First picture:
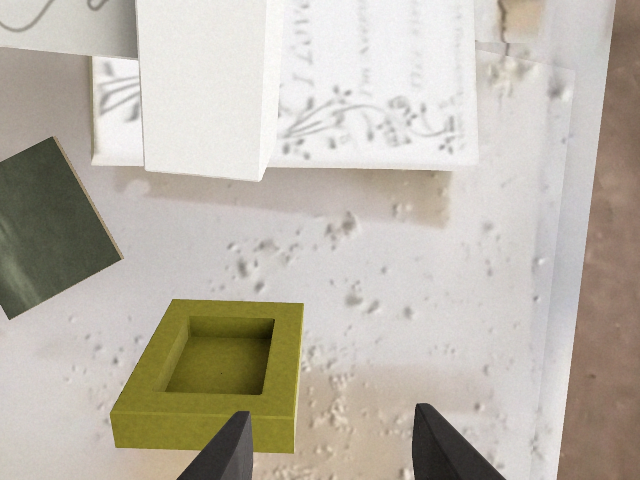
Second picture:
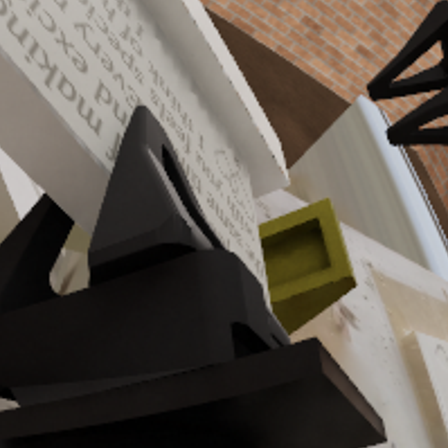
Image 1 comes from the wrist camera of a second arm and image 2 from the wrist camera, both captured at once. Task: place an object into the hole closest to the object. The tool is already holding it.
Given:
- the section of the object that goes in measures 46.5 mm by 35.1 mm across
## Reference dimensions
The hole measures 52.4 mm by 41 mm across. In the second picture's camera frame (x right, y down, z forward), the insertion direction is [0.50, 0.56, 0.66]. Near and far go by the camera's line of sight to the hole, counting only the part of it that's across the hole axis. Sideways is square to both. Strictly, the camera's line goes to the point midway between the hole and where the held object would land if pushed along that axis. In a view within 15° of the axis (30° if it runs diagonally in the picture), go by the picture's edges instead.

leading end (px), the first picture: [217, 156]
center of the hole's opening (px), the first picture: [220, 350]
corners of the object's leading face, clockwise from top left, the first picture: [142, 171], [183, 135], [276, 144], [260, 183]
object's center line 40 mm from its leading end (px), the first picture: [219, 29]
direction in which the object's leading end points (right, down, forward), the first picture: [-0.10, 0.90, 0.42]
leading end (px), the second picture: [247, 178]
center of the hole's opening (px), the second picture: [288, 254]
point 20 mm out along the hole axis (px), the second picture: [278, 240]
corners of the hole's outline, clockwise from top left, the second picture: [249, 242], [318, 216], [331, 266], [258, 292]
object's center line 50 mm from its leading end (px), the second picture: [210, 119]
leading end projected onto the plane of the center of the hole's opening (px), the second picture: [296, 245]
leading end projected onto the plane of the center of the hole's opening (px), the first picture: [228, 360]
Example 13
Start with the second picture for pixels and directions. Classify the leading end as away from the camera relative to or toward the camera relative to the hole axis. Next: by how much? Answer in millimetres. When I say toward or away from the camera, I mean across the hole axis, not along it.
away, 2.3 mm
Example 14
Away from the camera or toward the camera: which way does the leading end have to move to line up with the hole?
toward
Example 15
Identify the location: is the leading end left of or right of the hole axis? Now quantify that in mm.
right, 7.5 mm
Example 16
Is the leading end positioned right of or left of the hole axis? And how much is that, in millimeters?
right, 7.5 mm
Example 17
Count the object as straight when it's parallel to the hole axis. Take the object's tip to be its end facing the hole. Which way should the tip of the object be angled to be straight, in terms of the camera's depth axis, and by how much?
Away from the camera, 3°
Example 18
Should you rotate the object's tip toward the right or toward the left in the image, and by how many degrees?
Toward the right, 2°
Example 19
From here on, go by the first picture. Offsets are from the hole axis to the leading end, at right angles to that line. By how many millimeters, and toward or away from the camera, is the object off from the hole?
7.1 mm toward the camera.
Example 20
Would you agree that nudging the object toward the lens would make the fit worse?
Yes
